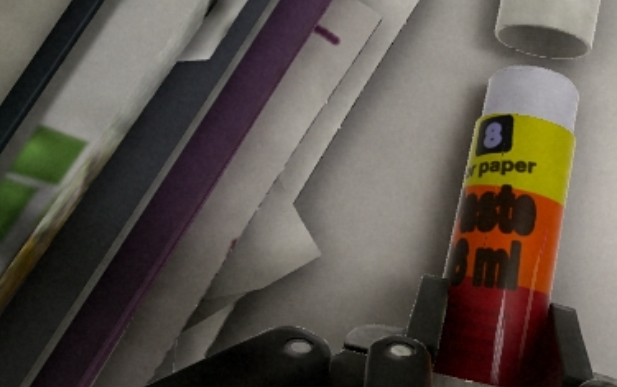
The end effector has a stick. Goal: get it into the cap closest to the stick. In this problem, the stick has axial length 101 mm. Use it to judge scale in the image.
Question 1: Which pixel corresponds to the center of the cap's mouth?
(542, 42)
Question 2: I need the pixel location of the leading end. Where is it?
(535, 82)
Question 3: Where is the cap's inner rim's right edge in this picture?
(587, 50)
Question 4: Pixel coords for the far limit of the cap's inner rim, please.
(539, 56)
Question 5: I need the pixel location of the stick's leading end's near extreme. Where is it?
(538, 65)
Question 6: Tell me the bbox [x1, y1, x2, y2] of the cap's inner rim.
[497, 25, 587, 58]
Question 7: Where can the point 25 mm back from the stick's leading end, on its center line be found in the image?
(520, 162)
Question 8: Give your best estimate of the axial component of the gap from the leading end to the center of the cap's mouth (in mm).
11.8
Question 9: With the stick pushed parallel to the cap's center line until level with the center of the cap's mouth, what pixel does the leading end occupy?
(542, 45)
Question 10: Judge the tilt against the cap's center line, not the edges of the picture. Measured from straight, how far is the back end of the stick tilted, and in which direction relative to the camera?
9°, toward the camera
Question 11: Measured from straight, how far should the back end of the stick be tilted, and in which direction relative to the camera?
9°, away from the camera
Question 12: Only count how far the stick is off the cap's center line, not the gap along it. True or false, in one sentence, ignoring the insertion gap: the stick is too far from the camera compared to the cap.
True, it is too far from the camera.
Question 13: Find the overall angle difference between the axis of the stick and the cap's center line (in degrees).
9
